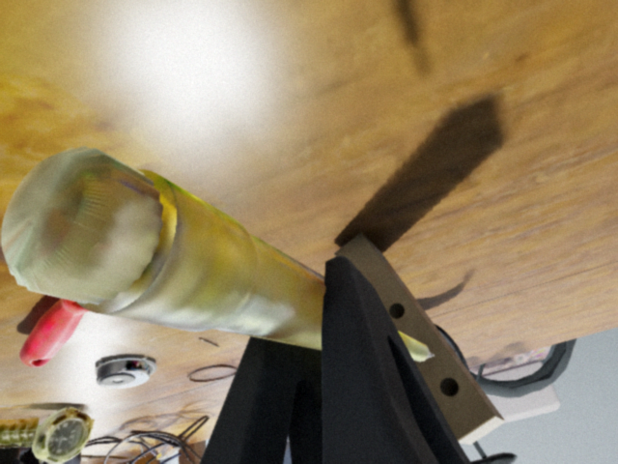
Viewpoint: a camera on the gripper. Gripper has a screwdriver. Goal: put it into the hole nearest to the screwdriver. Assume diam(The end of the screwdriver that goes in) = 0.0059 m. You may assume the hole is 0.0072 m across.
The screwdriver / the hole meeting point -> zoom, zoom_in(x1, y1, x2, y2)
zoom_in(390, 320, 490, 420)
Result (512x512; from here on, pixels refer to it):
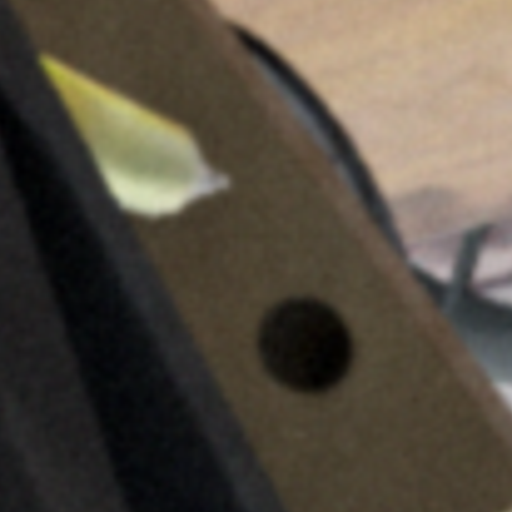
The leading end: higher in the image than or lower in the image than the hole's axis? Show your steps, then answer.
Leading end at (209, 187), hole at (304, 344)
Gap along the axis ≈ 33.2 mm
Pushed straight in, it lands at (315, 261)
Its miss has a component of 82.0 px toward the top of the picture
Scale that way ≈ 13.35 px/mm
Offset = 82.0 / 13.35 = 6.1 mm
=> higher
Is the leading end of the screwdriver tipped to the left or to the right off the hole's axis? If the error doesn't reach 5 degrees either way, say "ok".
ok
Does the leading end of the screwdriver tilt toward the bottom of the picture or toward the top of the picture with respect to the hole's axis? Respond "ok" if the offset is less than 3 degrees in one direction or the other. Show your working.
Leading end at (209, 187)
30 mm back along its center line: (92, 143)
If it were straight, that would be at (78, 95)
The difference has a component of 48.6 px toward the bottom of the picture
At about 17.61 px/mm, that's 48.6 / 17.61 = 2.8 mm
Its back end leans asin(2.8 / 30) = 5° that way, so its leading end points toward the top of the picture
=> up
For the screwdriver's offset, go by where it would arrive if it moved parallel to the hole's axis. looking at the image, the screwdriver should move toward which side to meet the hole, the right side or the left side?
the left side
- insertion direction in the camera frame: [0.46, 0.39, 0.79]
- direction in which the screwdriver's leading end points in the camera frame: [0.45, 0.31, 0.84]
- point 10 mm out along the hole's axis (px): (274, 327)
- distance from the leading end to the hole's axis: 6.4 mm
